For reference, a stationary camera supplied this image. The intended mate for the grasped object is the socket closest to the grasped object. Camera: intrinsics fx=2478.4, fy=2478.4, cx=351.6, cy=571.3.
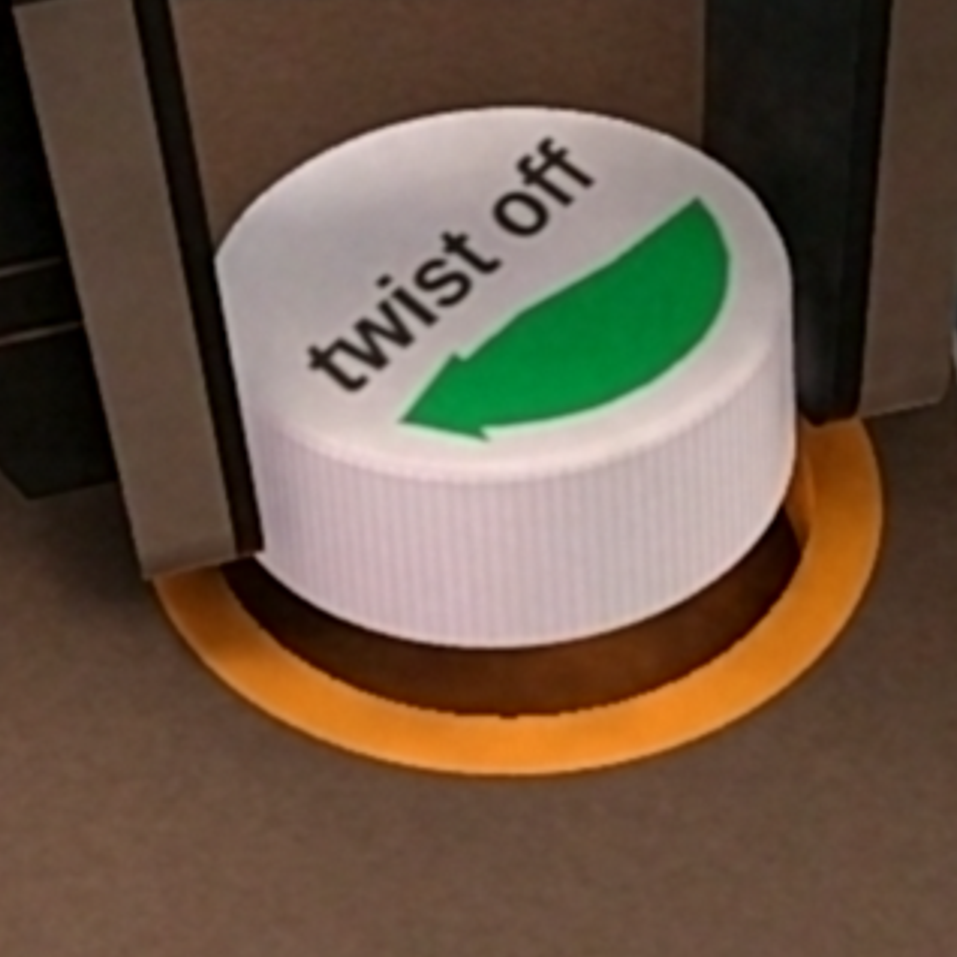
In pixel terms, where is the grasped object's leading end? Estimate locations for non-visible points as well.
[504, 440]
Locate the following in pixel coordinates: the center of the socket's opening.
[507, 483]
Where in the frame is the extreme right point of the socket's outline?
[812, 479]
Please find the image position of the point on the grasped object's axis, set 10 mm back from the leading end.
[495, 305]
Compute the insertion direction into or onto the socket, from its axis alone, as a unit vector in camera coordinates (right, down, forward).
[0.05, 0.68, 0.73]
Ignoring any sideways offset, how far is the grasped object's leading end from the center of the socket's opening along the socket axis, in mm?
3.5 mm
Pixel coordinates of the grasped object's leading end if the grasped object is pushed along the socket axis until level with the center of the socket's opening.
[504, 483]
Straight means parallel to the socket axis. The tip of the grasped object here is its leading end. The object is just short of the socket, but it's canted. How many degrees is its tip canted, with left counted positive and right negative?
-2.2°
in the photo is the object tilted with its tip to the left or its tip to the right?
right
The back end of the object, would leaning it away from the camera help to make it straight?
No
